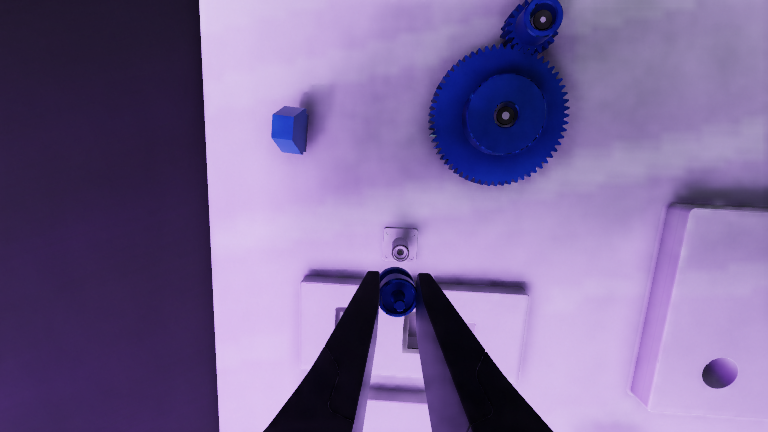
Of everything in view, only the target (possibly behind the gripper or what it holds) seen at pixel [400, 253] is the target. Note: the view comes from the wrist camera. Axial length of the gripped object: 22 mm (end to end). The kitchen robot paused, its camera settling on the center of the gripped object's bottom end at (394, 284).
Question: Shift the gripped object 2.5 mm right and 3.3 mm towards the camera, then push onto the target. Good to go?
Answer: No. Swing the gripped object's back end 5 degrees left and 5 degrees away from the camera, pivoting on its leading end. Then make that move, and guide it straight on.

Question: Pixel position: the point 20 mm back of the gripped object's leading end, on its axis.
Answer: (399, 303)

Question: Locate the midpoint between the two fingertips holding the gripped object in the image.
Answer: (395, 282)

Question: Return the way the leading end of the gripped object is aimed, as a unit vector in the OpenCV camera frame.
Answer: [-0.04, -0.09, 1.00]

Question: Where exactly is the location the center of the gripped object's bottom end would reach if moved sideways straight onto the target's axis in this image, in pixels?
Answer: (401, 276)

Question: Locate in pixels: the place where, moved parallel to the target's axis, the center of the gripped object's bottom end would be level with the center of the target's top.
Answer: (395, 260)
